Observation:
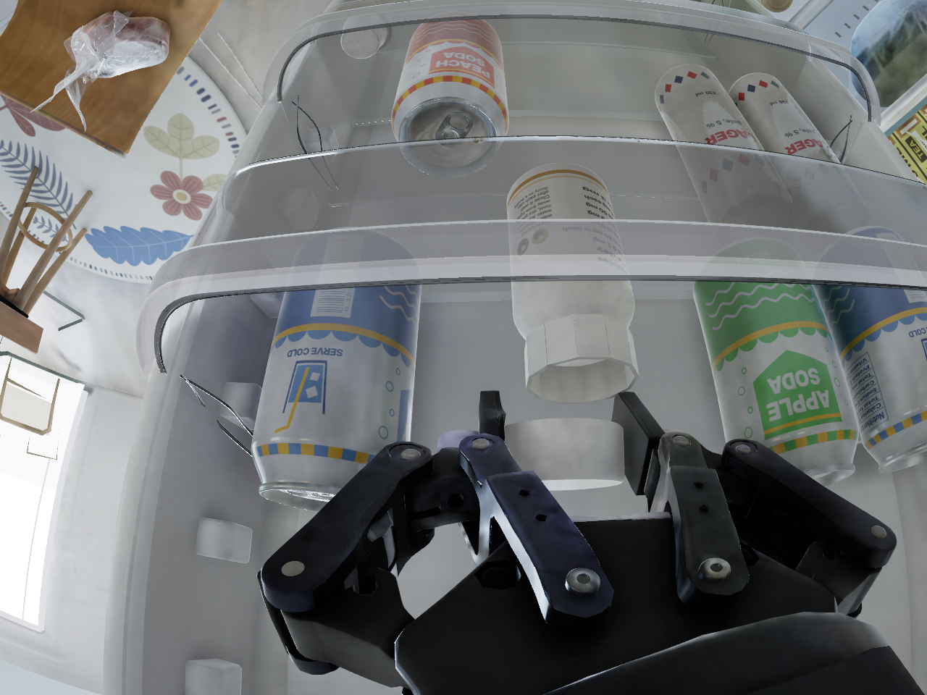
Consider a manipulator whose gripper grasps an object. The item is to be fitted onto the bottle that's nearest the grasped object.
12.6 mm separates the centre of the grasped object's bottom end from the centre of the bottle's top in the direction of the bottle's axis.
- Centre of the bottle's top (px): [582, 383]
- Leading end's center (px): [559, 432]
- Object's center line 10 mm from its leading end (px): [559, 460]
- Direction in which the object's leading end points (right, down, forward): [0.03, -0.93, 0.37]
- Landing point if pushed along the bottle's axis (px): [557, 398]
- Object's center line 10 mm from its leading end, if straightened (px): [560, 460]

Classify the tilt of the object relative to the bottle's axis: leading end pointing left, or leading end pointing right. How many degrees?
2 degrees right

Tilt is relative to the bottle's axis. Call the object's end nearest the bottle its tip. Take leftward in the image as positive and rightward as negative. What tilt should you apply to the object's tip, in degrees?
2°

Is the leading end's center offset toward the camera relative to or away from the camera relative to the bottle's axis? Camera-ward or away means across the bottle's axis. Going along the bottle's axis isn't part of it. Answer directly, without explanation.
Away

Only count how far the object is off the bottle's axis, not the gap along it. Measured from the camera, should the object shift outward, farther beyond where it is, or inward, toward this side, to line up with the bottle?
Inward

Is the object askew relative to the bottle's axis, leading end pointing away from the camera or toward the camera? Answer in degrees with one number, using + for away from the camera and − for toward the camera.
-6

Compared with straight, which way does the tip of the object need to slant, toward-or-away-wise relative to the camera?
Away from the camera
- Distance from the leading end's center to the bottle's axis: 14.5 mm
